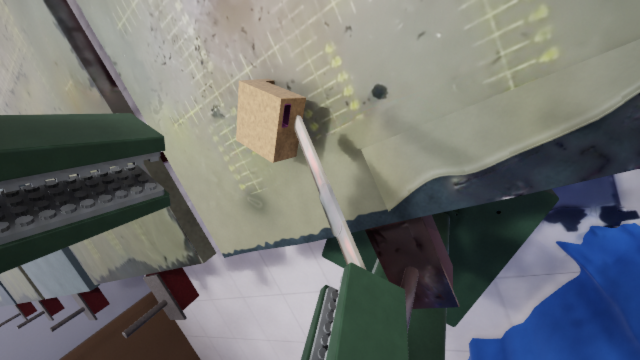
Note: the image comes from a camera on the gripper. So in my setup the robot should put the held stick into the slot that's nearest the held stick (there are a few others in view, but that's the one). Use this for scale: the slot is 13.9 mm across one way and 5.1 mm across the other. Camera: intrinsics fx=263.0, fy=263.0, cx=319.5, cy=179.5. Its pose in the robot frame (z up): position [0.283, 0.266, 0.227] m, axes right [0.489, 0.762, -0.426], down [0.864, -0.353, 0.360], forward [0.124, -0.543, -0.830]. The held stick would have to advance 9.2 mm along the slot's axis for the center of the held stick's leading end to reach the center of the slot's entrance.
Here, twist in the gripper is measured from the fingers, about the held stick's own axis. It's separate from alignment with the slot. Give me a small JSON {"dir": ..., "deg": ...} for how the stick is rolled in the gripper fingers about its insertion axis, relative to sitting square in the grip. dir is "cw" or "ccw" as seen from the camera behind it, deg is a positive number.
{"dir": "ccw", "deg": 11}
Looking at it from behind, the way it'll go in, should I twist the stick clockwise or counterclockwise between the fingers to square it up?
clockwise
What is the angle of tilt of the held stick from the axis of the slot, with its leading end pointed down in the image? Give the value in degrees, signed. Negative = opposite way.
-28
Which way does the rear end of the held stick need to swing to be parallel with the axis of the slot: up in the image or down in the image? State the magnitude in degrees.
28° up
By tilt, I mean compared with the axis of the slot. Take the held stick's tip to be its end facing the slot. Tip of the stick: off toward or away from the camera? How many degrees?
Away, 16°
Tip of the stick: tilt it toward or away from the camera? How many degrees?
Toward, 16°
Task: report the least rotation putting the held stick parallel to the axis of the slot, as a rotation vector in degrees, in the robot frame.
[-21, 14, 20]
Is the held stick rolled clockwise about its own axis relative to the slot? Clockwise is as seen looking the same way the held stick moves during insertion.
no
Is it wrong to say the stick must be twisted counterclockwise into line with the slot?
Yes
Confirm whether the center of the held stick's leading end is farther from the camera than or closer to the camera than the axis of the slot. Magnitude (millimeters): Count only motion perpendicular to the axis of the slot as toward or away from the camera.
0.2 mm closer
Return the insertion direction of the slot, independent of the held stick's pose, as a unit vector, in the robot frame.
[-0.68, -0.68, -0.26]
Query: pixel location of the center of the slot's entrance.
(286, 115)
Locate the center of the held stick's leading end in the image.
(296, 120)
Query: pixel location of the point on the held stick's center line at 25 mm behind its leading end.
(307, 148)
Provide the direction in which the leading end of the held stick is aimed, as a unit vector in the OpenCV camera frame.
[-0.31, -0.77, 0.56]
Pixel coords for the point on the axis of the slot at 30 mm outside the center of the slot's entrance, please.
(321, 132)
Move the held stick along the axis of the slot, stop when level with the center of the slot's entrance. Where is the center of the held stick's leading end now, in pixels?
(286, 115)
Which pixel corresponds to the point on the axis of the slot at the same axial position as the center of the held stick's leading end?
(296, 120)
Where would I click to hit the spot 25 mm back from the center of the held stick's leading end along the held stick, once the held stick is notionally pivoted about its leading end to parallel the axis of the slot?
(327, 134)
